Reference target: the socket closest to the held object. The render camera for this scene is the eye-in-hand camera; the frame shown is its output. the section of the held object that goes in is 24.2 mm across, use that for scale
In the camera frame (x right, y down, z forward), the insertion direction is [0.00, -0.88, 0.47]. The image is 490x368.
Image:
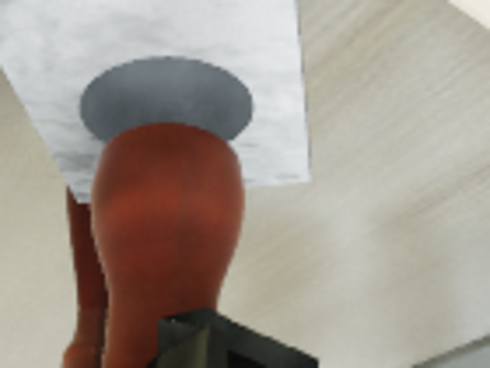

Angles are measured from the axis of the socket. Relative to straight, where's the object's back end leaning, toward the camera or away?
It's leaning toward the camera.
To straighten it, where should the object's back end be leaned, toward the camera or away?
It should be leaned away from the camera.
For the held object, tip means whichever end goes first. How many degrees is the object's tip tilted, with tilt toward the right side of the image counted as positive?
2.2°
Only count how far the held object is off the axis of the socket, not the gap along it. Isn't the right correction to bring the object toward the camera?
Yes
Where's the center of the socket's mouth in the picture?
x=166, y=111
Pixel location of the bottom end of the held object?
x=169, y=165
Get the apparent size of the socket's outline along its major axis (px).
175 px
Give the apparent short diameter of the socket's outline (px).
101 px
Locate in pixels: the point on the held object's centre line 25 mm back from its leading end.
x=163, y=304
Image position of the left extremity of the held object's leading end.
x=97, y=163
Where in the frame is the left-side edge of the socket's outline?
x=78, y=111
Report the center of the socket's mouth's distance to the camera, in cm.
13.3 cm
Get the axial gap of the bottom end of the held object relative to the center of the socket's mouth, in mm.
4.2 mm
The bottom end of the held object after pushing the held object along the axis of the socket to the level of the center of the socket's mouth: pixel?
x=169, y=143
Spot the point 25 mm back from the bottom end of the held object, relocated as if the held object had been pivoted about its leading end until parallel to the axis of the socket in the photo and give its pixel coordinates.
x=170, y=309
